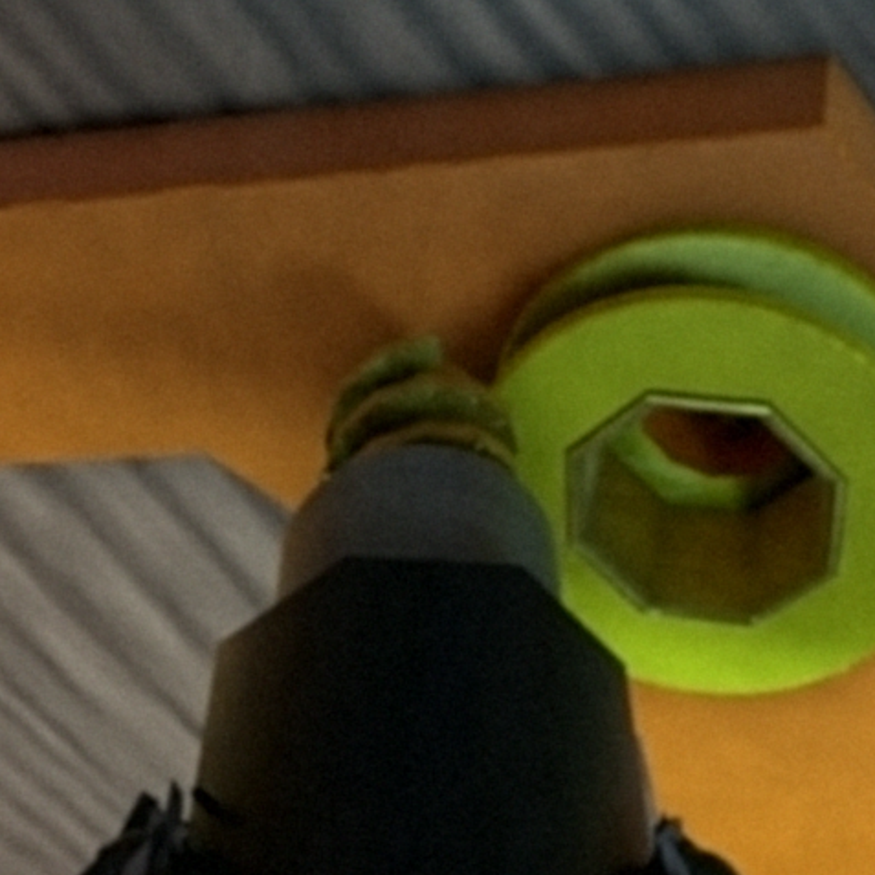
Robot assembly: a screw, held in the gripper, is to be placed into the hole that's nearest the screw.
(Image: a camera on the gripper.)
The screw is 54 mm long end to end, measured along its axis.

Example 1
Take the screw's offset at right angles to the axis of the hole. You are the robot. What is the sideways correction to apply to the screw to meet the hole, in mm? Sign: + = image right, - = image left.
+20 mm
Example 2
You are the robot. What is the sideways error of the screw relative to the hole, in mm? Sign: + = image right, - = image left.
-20 mm
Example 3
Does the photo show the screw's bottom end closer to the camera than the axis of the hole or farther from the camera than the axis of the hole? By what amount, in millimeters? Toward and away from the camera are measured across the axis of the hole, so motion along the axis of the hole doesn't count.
Closer, 6 mm
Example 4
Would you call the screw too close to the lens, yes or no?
Yes
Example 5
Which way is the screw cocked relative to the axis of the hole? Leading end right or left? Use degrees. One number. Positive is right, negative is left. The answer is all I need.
-13
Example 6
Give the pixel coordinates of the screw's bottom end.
[422, 405]
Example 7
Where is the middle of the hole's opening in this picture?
[701, 515]
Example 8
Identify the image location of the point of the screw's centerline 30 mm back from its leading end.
[417, 745]
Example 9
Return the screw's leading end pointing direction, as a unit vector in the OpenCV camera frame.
[-0.05, -0.47, 0.88]
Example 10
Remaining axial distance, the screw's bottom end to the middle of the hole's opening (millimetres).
5 mm
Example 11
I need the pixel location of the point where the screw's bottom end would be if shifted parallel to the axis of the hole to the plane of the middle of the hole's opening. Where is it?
[440, 364]
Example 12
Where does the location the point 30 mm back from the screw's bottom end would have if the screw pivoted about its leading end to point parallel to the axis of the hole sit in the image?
[277, 737]
